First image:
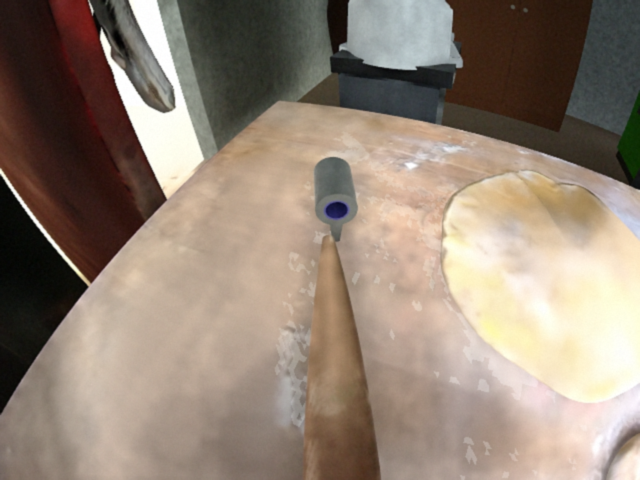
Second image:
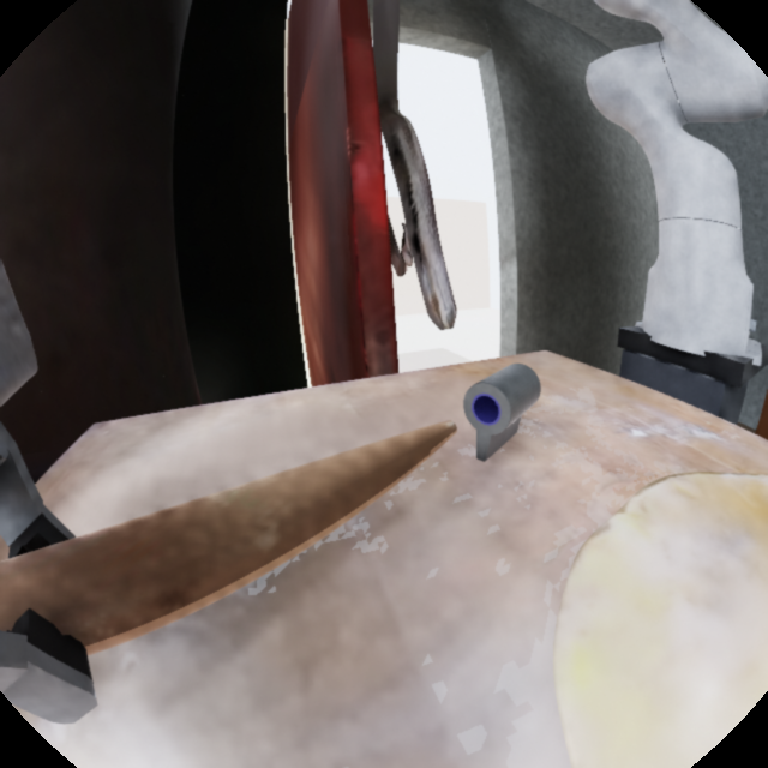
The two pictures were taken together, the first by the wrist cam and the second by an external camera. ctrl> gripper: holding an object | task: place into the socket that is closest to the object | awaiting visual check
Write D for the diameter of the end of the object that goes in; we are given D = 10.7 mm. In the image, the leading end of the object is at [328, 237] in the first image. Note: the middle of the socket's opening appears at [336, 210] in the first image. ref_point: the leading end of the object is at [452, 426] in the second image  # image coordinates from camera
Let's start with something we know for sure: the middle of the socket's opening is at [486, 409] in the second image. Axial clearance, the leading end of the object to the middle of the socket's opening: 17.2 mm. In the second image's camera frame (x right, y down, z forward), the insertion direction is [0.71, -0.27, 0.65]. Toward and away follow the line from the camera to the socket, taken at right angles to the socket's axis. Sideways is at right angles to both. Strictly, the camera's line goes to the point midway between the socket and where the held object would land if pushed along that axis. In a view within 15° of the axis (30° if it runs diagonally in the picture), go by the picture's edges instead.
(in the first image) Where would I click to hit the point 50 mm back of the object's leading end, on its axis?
[333, 320]

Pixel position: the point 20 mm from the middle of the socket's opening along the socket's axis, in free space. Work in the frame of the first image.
[339, 236]

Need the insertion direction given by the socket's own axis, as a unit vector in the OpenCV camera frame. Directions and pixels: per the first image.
[-0.04, -0.74, 0.67]

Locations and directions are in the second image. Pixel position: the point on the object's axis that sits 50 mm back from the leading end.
[357, 478]

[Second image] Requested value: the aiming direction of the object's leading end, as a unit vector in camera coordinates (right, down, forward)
[0.72, -0.24, 0.65]

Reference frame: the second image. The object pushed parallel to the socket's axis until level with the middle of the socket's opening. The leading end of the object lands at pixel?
[474, 412]

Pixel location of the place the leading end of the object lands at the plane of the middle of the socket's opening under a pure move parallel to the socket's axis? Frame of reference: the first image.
[326, 214]

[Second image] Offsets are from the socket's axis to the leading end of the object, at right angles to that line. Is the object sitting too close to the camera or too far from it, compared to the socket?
Too far

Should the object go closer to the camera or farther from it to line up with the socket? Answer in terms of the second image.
Closer

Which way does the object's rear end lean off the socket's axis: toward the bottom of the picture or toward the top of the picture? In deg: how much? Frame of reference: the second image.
Up, 2°

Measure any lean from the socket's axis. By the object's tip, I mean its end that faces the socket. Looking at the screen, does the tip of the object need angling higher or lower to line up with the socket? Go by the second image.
Higher
